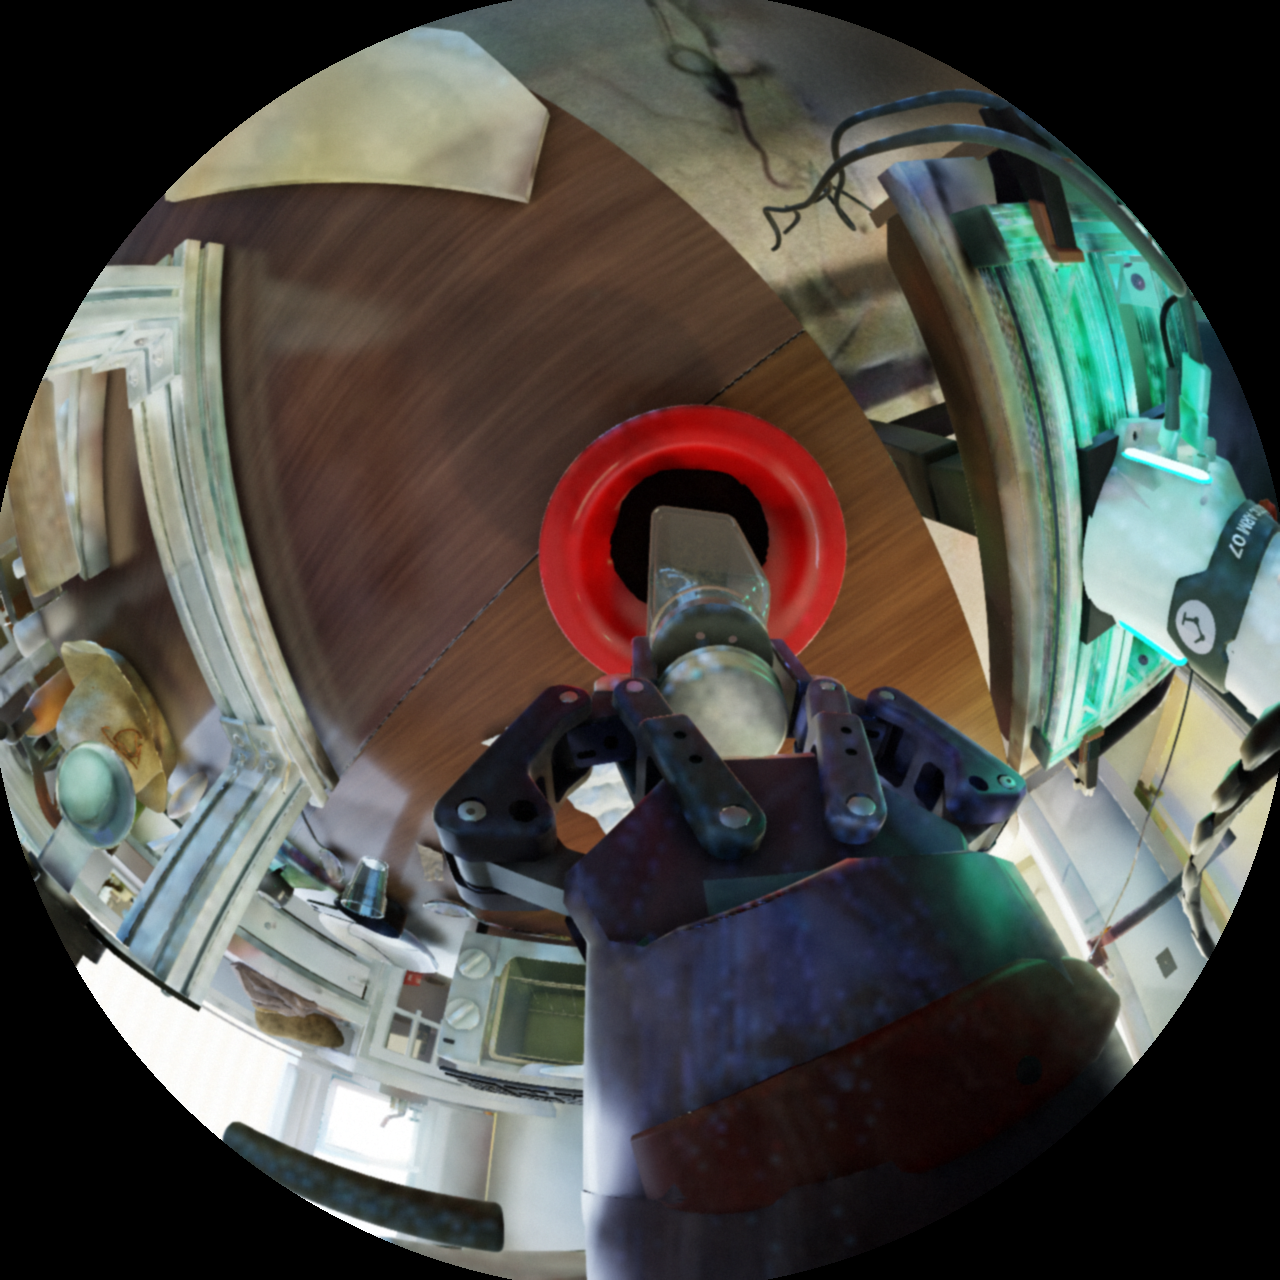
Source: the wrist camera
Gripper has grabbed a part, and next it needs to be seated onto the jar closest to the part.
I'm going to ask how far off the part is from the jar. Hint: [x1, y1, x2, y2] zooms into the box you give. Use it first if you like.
[580, 510, 850, 780]
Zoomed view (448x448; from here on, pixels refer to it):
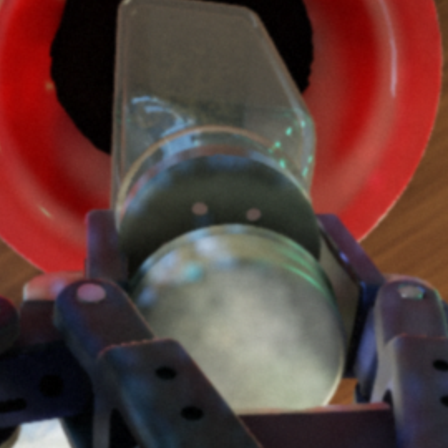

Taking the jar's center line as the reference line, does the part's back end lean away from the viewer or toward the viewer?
Toward

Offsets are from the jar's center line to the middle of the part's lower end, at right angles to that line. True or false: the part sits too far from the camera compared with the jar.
True

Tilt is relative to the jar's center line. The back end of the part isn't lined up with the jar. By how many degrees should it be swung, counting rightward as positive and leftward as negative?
-3°

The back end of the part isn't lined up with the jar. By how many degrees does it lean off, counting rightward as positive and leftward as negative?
+3°
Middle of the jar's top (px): [221, 255]
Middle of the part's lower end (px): [230, 329]
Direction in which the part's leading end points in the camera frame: [-0.01, -0.41, 0.91]
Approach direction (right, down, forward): [0.01, -0.50, 0.87]
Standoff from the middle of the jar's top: 5 mm
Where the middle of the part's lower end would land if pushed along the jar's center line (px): [227, 314]
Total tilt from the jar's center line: 6°
